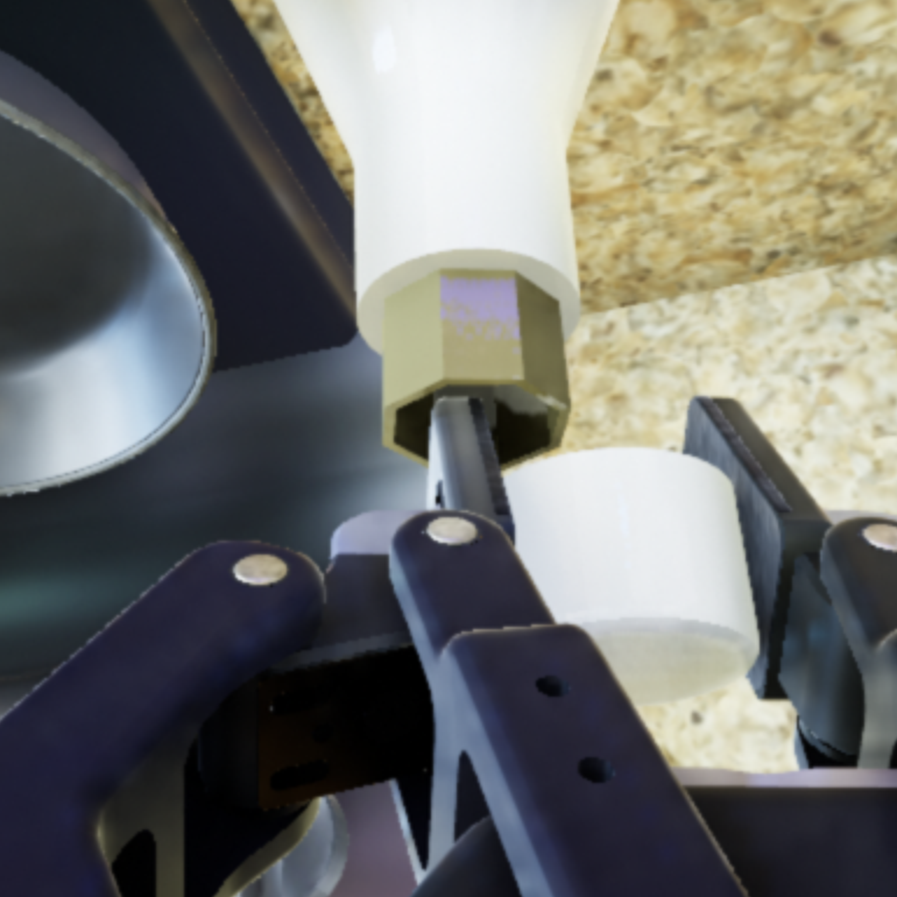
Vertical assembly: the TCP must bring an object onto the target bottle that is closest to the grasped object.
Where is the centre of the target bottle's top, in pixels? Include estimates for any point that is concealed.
(475, 427)

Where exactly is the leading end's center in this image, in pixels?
(605, 507)

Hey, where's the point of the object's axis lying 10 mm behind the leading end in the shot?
(615, 586)

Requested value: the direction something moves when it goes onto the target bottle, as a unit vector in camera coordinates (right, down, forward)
[-0.01, -0.79, 0.62]

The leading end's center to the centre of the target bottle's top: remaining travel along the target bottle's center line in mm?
12.0 mm

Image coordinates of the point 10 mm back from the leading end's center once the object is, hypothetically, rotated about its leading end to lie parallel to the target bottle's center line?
(615, 586)

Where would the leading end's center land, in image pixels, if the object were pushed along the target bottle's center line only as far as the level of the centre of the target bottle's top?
(594, 421)

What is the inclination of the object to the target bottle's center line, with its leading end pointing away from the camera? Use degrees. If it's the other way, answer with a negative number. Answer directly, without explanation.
-1

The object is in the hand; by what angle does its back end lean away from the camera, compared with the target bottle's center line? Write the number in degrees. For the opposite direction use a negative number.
1

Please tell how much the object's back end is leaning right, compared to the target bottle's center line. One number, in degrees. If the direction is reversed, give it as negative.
0
